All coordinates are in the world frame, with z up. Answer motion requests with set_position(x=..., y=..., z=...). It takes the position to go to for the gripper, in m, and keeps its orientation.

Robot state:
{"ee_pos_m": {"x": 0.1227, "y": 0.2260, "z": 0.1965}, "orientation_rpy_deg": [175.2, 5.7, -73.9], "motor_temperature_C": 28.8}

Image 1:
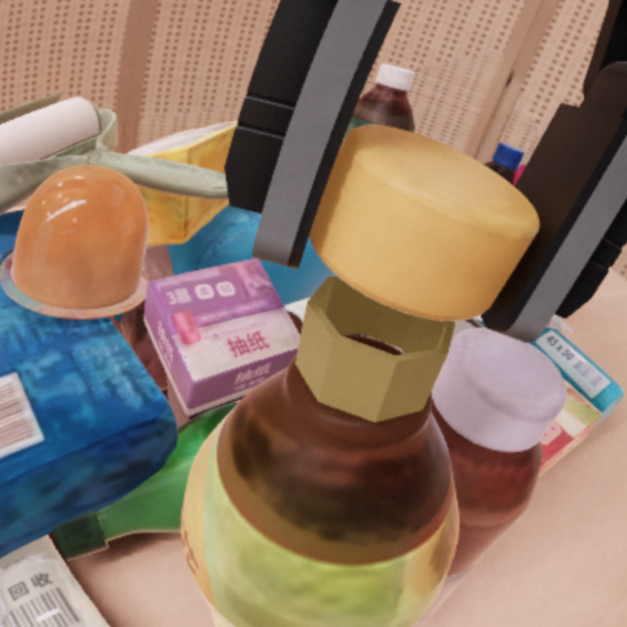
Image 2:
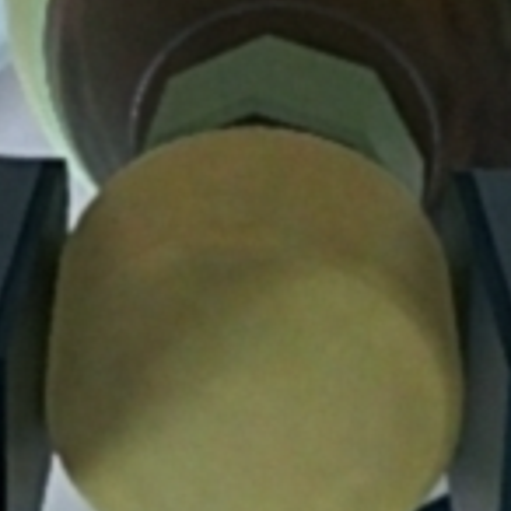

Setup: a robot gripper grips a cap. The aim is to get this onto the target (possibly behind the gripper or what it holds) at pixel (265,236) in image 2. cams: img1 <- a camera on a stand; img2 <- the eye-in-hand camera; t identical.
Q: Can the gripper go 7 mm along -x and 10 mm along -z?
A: set_position(x=0.1157, y=0.2260, z=0.1865)
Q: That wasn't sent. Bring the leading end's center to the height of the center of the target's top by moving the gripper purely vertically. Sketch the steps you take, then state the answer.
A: Now at {"x": 0.1227, "y": 0.2260, "z": 0.1965}
Move by {"x": 0.0000, "y": 0.0000, "z": -0.0100}
x: 0.1227 + 0.0000 = 0.1227
y: 0.2260 + 0.0000 = 0.2260
z: 0.1965 - 0.0100 = 0.1865
Answer: set_position(x=0.1227, y=0.2260, z=0.1865)
